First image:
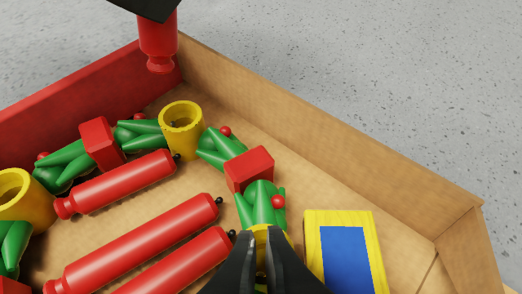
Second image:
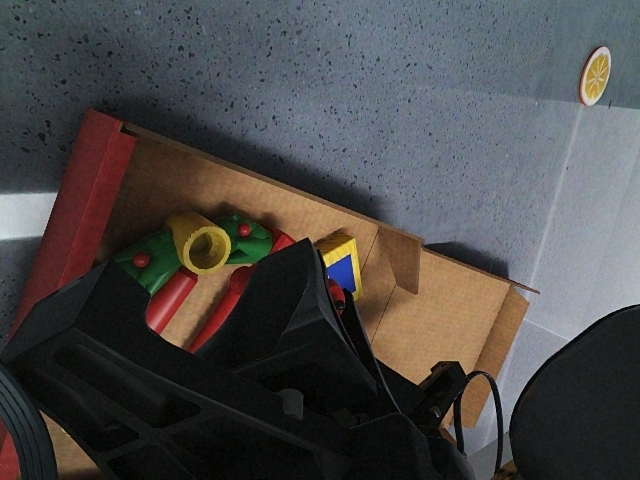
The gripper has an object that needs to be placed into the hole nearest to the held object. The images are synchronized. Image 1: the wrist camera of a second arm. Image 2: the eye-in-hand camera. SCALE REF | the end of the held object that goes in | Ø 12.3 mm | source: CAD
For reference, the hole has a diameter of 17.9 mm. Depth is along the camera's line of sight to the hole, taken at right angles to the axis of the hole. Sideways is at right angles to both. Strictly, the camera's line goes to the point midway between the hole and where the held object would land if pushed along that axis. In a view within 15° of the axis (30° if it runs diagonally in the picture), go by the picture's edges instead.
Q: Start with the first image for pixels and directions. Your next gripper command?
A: Swing the object's rear end 13° left and 6° closer to the camera, pivoting on its leading end. Then slide it straight in.
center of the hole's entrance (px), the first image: x=180, y=115
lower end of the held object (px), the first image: x=161, y=68
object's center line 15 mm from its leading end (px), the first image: x=158, y=36
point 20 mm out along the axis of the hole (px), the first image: x=171, y=87
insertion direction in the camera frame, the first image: [0.02, 0.61, 0.79]
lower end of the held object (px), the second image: x=241, y=280
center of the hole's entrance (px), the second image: x=208, y=250
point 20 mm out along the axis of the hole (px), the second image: x=228, y=265
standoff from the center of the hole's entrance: 32.2 mm
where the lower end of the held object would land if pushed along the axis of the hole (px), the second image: x=206, y=253
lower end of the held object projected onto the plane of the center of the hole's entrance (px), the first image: x=177, y=116

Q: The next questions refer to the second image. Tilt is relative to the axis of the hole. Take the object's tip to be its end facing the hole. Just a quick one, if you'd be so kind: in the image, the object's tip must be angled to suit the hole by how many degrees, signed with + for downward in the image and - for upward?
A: -13°

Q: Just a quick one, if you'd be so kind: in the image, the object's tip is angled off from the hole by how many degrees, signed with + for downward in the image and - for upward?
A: +13°

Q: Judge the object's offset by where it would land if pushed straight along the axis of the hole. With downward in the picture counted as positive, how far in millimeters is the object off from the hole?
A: +1.7 mm

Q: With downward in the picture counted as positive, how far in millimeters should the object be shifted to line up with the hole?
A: -1.7 mm
